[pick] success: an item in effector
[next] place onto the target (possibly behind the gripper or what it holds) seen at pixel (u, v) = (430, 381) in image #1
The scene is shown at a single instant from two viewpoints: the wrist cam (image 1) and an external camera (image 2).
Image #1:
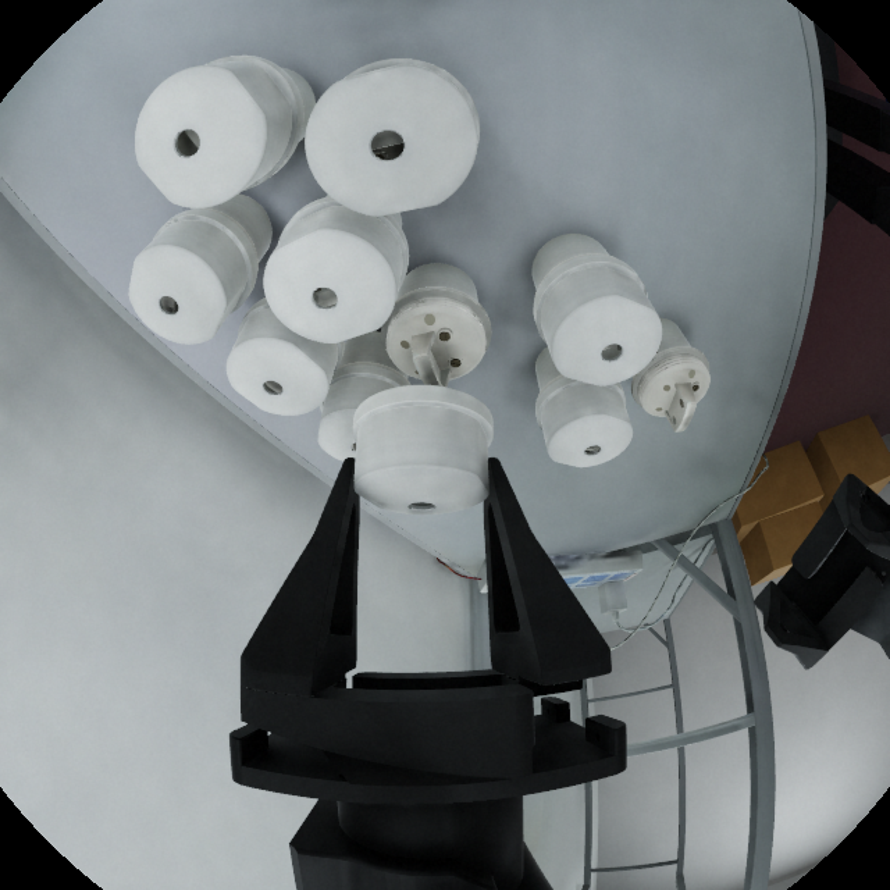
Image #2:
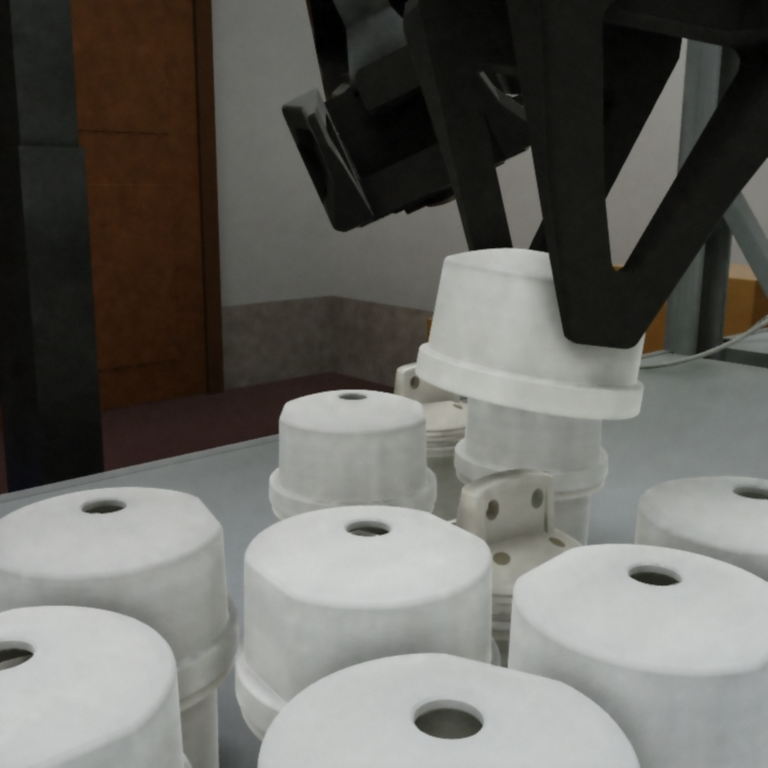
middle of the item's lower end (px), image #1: [423, 424]
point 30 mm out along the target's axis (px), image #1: [428, 442]
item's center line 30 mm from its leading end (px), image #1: [421, 503]
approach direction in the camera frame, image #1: [-0.01, -0.81, 0.58]
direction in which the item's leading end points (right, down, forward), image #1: [-0.01, -0.89, 0.45]
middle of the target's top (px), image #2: [509, 474]
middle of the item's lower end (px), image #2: [525, 390]
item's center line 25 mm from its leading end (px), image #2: [545, 281]
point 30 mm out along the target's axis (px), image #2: [514, 347]
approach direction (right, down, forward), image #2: [-0.01, 0.98, 0.22]
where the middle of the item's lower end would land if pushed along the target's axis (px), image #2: [521, 476]
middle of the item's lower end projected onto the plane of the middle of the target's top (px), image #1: [424, 385]
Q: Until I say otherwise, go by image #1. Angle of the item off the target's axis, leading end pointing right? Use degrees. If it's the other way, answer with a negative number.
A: -1
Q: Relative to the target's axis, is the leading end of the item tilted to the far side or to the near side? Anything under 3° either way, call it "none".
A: near side
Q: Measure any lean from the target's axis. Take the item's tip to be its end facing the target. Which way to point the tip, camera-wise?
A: Away from the camera.
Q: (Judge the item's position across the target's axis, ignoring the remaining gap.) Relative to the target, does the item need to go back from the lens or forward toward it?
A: Forward toward the lens, 2.2 mm.
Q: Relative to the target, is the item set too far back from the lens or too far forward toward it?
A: Too far back from the lens, 2.2 mm.
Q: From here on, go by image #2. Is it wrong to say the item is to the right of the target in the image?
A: No
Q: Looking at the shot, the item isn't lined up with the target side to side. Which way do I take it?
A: Left
